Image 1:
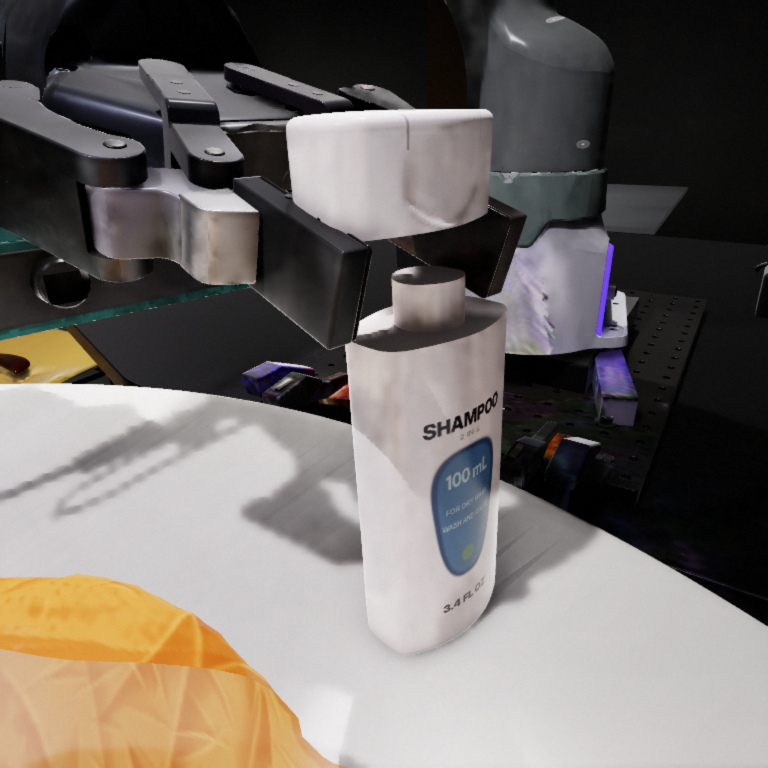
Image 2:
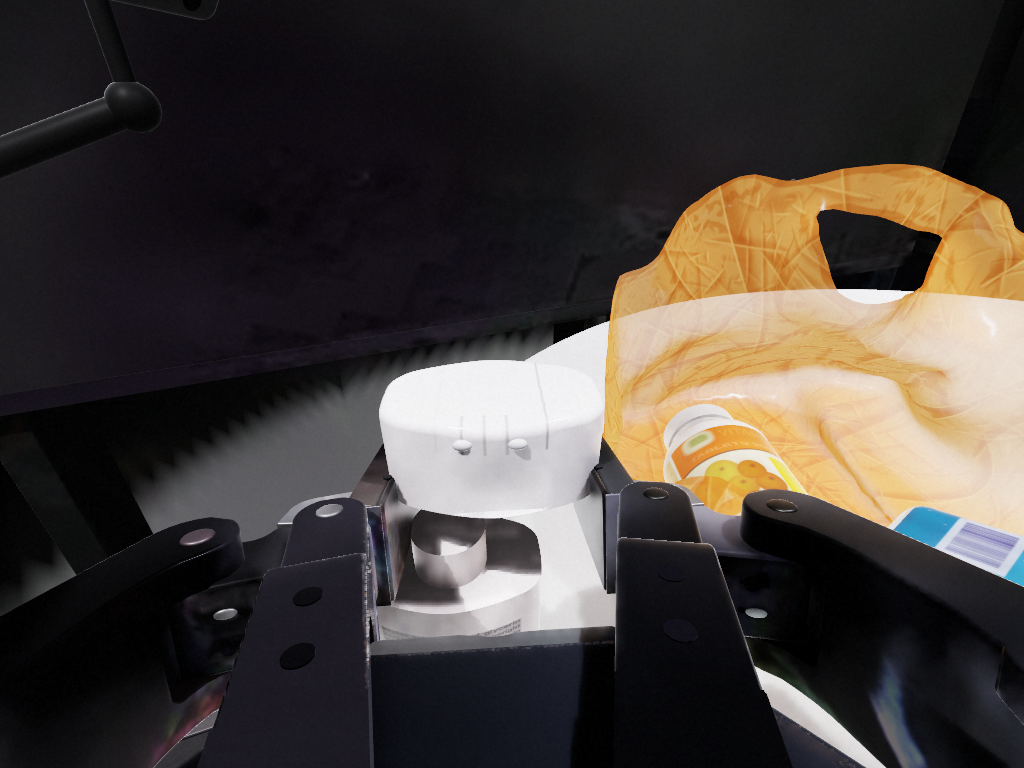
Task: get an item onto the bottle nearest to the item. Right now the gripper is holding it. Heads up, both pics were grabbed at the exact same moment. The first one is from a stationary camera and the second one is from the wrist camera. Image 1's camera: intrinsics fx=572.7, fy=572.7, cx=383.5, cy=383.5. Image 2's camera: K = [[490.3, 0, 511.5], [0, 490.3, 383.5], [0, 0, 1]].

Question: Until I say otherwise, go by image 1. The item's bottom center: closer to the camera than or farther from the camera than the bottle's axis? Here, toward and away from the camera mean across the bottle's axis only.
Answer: closer

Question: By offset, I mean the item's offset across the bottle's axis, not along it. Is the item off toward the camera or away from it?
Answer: toward

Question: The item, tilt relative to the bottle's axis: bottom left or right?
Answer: left

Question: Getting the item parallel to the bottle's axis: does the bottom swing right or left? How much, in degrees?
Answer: 2 degrees right

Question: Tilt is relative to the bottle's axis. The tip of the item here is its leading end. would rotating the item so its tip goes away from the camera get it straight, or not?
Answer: no

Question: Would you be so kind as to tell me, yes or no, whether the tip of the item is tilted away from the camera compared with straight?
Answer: Yes
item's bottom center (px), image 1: (396, 219)
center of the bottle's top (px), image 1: (428, 274)
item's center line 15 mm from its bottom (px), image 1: (395, 146)
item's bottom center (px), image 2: (494, 470)
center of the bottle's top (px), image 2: (447, 525)
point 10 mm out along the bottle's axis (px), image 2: (444, 494)
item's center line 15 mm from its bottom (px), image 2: (493, 415)
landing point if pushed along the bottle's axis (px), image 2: (496, 517)
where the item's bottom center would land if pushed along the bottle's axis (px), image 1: (399, 285)

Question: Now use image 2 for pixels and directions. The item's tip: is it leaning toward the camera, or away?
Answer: toward

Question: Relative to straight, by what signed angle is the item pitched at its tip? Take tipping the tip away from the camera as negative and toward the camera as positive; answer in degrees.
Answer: +3°
